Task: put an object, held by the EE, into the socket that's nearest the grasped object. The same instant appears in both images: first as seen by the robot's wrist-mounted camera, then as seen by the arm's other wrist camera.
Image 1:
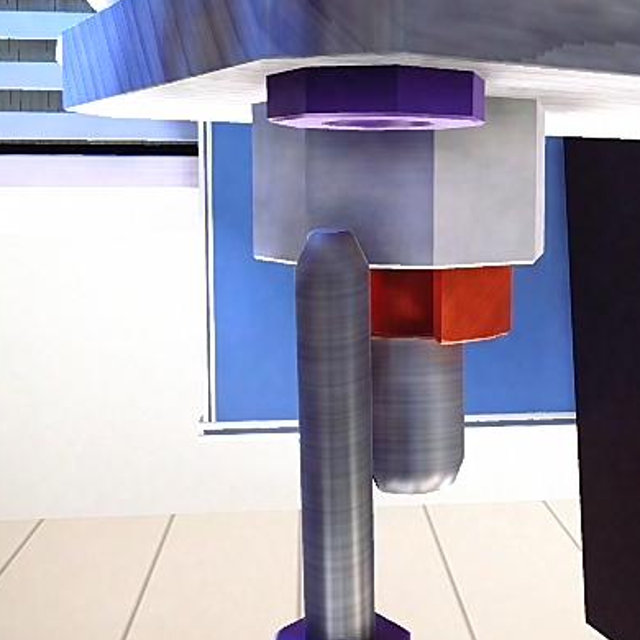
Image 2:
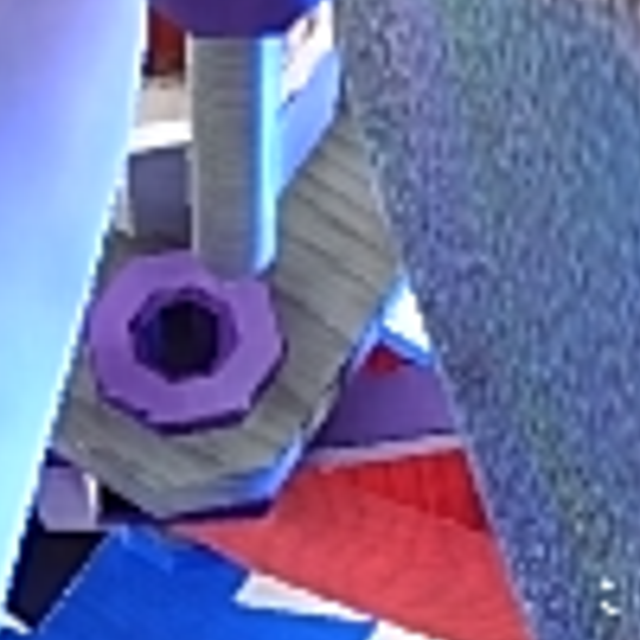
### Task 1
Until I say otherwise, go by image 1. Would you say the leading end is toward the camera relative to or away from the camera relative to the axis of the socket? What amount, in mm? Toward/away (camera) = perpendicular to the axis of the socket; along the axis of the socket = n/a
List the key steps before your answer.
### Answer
Image 1: leading end at [331, 230], socket at [378, 123]
Image 2: leading end at [232, 265], socket at [183, 333]
Let g be the gap along the axis, d the offset away from image 1's camera, and s the offset to the right in image 1
s ≈ -4.3 mm
In image 1 it looks 9.7 mm out along the axis: 1.0 g + 0.06 d = 9.7
In image 2 it looks 6.1 mm out along the axis: 0.38 g + 0.92 d + 0.09 s = 6.1
Solving: g = 9.5 mm, d = 3.1 mm
So: away, 3.1 mm
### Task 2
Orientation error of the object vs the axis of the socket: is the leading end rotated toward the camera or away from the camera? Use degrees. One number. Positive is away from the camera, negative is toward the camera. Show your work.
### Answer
Leading end at [331, 230]
30 mm back along its center line: [337, 534]
If it were straight, that would be at [333, 546]
The difference has a component of 10.5 px away from the camera
At about 3.86 px/mm, that's 10.5 / 3.86 = 2.7 mm
Its back end leans asin(2.7 / 30) = 5° that way, so its leading end points toward the camera
So: -5
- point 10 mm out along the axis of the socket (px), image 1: [378, 236]
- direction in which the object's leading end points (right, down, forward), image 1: [0.00, -0.99, -0.17]
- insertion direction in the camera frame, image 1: [0.00, -1.00, -0.08]
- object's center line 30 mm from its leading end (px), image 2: [233, 66]
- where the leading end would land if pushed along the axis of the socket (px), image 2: [231, 305]
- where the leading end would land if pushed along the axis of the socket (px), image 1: [330, 125]
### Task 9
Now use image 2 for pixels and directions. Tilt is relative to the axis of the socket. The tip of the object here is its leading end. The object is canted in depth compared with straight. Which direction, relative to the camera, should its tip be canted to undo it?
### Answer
Away from the camera
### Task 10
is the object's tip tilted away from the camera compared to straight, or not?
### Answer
no
